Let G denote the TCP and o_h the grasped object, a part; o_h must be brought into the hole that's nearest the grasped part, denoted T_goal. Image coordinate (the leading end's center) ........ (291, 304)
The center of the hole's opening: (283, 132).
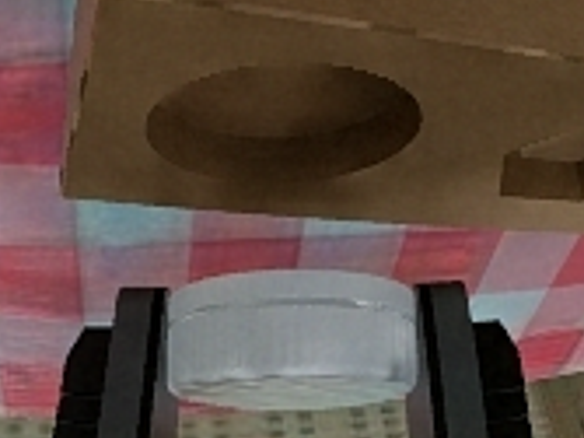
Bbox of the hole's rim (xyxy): [145, 62, 421, 183]
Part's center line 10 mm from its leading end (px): (292, 372)
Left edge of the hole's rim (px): (146, 138)
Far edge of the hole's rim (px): (285, 183)
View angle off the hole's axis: 65°
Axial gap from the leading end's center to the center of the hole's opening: 21 mm
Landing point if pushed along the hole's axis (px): (287, 170)
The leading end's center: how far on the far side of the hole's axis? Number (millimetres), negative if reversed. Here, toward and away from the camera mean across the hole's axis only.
14
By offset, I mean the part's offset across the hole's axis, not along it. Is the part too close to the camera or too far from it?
Too far
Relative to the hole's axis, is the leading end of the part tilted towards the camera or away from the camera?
Away
